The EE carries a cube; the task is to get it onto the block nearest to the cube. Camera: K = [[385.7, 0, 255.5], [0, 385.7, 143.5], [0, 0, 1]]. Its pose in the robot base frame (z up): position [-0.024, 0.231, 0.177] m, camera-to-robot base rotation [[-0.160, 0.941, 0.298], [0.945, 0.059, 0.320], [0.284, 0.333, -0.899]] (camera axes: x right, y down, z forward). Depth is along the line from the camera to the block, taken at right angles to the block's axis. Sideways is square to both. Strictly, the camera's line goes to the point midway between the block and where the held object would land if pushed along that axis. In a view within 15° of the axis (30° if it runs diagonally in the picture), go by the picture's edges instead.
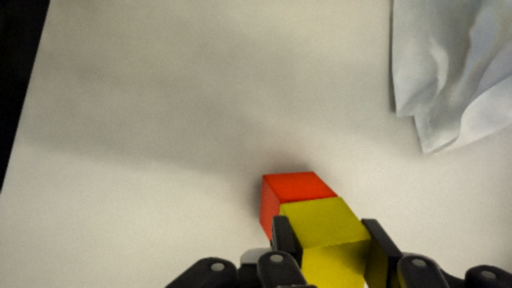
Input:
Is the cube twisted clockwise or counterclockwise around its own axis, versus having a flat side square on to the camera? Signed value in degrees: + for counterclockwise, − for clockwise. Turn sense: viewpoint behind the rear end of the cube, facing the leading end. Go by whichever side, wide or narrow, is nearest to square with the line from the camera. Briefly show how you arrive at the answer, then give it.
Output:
Across its leading end, its midline runs from (278, 230) to (337, 222)
Square to the camera, that would run from (280, 242) to (335, 211)
So it's rolled about 28° clockwise
Answer: -28

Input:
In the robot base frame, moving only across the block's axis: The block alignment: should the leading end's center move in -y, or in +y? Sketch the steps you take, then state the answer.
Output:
Move right ≈ 0.2 mm, along [-0.69, 0.72, 0.00]
Move away from the camera ≈ 2.8 mm, along [0.72, 0.69, 0.00]
y: 0.2 × 0.72 + 2.8 × 0.69 = 2.1 mm
Answer: +y

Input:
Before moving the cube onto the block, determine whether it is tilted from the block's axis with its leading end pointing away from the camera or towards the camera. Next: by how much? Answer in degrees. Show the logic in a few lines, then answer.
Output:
If it were straight, the cube would be seen about 40° from end-on
It's seen about 44° from end-on
Its rear end leans 44 - 40 = 4° away from the camera, so its leading end points towards the camera
Answer: 4° towards

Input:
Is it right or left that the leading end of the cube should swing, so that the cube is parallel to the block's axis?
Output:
Left

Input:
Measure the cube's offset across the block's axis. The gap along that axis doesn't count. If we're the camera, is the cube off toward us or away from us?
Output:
toward us

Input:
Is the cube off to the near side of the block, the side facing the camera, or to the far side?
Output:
near

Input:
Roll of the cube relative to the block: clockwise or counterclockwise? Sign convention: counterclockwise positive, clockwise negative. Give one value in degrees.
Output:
4

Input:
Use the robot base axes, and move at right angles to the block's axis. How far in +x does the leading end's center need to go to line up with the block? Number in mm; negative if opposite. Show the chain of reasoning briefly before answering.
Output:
Move right ≈ 0.2 mm, along [-0.69, 0.72, 0.00]
Move away from the camera ≈ 2.8 mm, along [0.72, 0.69, 0.00]
x: 0.2 × -0.69 + 2.8 × 0.72 = 1.9 mm
Answer: 1.9

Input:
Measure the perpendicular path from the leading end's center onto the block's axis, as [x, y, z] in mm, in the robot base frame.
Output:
[1.9, 2.0, 0.0]

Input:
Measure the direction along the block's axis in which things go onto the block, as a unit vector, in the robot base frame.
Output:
[0.00, 0.00, -1.00]

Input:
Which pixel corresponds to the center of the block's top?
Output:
(308, 225)

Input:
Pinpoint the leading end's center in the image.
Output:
(308, 226)

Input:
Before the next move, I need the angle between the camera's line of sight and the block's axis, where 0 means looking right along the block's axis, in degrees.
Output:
40

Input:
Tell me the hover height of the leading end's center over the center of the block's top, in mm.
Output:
3.8

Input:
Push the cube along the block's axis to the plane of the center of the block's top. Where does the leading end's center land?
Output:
(305, 222)

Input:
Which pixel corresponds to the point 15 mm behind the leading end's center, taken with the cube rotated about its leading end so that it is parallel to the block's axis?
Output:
(322, 245)
